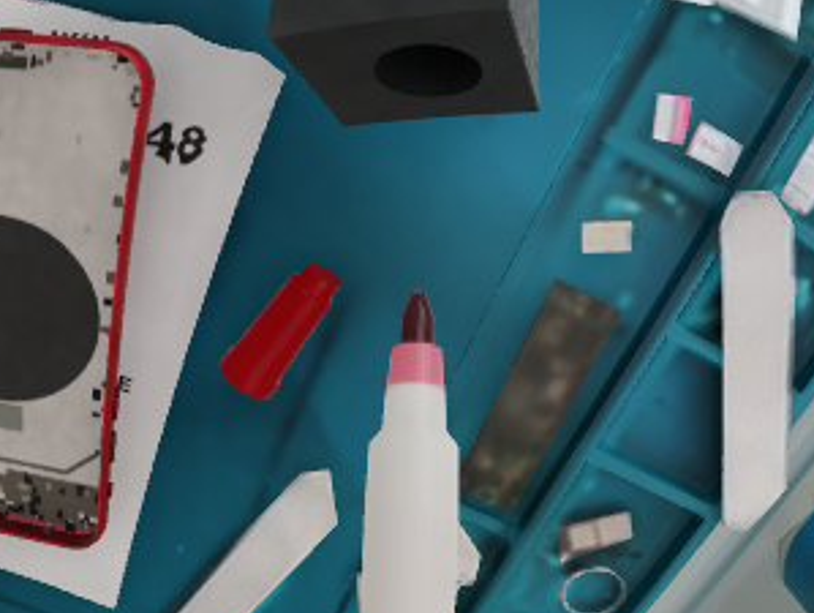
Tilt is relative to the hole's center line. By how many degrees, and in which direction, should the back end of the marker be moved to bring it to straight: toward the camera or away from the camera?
4.7°, away from the camera

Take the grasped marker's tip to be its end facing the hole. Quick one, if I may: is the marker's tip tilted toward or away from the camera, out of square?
Away
